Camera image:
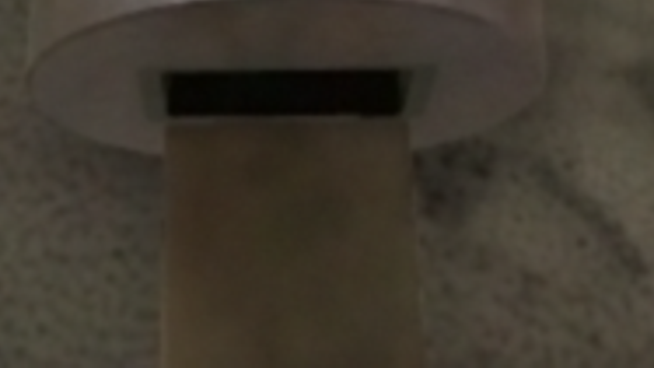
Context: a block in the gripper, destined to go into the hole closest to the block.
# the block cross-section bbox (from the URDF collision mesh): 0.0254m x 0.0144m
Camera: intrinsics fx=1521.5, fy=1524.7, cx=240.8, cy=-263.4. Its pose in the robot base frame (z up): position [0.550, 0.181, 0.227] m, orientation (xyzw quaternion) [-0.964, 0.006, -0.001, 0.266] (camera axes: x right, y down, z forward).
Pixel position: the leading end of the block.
x=287, y=137
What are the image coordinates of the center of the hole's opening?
x=285, y=93
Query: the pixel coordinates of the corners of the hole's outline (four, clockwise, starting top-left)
x=159, y=71, x=415, y=68, x=402, y=114, x=166, y=117
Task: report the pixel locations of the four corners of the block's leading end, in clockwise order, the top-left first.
x=163, y=119, x=409, y=113, x=403, y=154, x=174, y=160
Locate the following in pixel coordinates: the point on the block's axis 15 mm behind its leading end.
x=291, y=283
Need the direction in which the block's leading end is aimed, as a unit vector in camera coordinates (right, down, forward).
[-0.01, -0.85, 0.52]
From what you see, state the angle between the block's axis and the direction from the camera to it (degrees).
73
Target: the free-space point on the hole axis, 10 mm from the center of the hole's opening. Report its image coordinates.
x=288, y=185
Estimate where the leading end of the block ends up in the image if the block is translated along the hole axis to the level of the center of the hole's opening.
x=286, y=86
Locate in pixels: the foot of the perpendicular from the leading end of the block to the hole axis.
x=287, y=145
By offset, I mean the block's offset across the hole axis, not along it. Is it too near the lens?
Yes
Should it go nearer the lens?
No
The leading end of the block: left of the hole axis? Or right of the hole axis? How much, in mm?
0 mm
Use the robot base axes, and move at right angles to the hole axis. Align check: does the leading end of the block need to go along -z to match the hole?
yes
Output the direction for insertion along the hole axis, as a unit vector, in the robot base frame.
[0.00, 1.00, 0.00]
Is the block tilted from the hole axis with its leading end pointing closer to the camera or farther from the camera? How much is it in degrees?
1° farther
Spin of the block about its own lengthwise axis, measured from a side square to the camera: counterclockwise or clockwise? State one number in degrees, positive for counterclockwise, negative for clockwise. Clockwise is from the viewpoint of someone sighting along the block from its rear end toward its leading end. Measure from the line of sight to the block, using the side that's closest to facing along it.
1
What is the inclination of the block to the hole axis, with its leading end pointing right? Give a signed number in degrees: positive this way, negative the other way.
0
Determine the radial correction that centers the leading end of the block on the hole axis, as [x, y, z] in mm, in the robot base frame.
[0.1, 0.0, -2.7]
